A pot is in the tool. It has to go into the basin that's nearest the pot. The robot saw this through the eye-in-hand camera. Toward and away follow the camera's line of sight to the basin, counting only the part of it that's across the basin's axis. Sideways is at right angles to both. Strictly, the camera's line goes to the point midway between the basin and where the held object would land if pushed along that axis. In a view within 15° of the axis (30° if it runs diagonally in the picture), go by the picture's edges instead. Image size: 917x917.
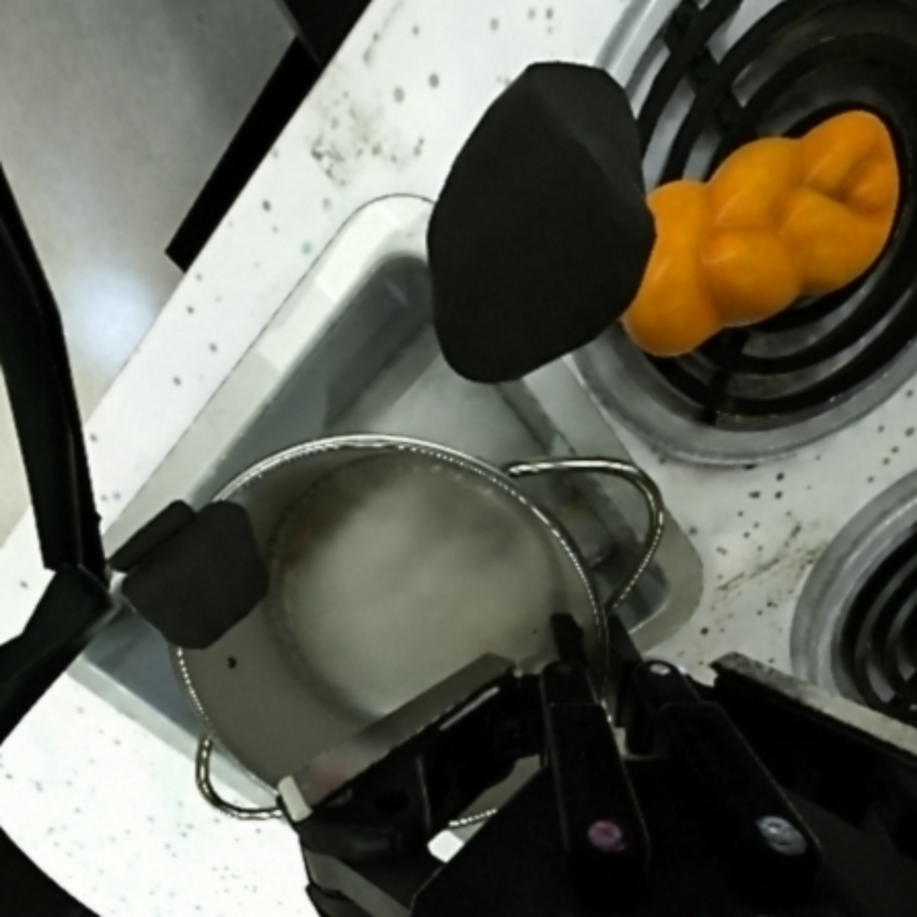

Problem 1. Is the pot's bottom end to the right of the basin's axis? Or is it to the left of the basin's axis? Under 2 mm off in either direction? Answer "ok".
right
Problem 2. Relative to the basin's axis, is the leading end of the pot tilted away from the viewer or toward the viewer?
away
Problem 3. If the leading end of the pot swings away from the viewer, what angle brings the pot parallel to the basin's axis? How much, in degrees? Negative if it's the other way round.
-3.8
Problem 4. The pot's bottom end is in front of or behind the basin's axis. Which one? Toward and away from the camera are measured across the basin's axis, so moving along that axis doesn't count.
in front
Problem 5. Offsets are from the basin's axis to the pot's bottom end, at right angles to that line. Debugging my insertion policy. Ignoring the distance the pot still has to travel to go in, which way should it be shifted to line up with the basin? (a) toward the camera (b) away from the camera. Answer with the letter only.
b
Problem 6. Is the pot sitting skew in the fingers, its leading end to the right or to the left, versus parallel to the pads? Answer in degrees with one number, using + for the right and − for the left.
-0.3
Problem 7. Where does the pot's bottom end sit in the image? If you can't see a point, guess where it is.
(421, 601)
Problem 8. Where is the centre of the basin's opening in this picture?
(359, 622)
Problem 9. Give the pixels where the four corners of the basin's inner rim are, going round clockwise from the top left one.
(408, 227), (683, 595), (333, 838), (61, 647)
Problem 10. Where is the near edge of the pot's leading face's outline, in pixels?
(485, 488)
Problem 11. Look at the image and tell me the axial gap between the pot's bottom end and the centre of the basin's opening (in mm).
7.0 mm
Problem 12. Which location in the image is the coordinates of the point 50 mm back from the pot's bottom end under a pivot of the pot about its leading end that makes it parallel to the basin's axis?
(395, 662)
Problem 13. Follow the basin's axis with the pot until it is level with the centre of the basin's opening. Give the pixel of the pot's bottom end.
(423, 595)
